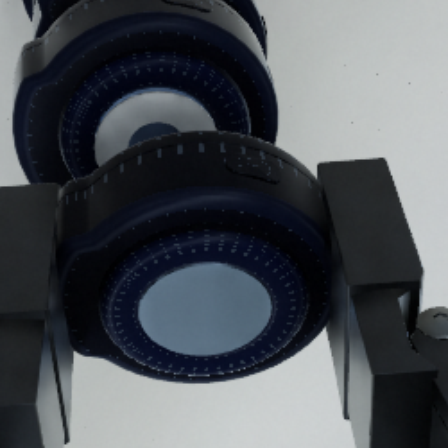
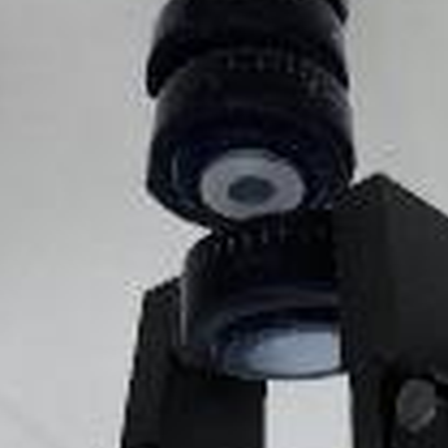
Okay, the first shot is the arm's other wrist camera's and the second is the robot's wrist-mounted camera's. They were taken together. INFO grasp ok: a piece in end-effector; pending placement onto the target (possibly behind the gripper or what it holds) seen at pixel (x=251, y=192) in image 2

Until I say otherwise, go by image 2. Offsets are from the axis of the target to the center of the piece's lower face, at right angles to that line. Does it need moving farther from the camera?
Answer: No.
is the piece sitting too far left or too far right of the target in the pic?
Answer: too far right
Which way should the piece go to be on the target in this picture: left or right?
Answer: left
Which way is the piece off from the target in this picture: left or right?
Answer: right
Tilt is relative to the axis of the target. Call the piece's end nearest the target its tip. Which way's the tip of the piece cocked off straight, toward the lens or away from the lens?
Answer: Toward
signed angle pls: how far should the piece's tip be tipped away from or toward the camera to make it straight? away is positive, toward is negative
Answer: +8°
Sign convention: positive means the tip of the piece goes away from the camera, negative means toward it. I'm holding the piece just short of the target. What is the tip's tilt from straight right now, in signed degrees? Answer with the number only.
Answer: -8
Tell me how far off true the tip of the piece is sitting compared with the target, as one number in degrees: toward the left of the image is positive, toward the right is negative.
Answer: 4°
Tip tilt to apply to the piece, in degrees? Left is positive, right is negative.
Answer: -4°
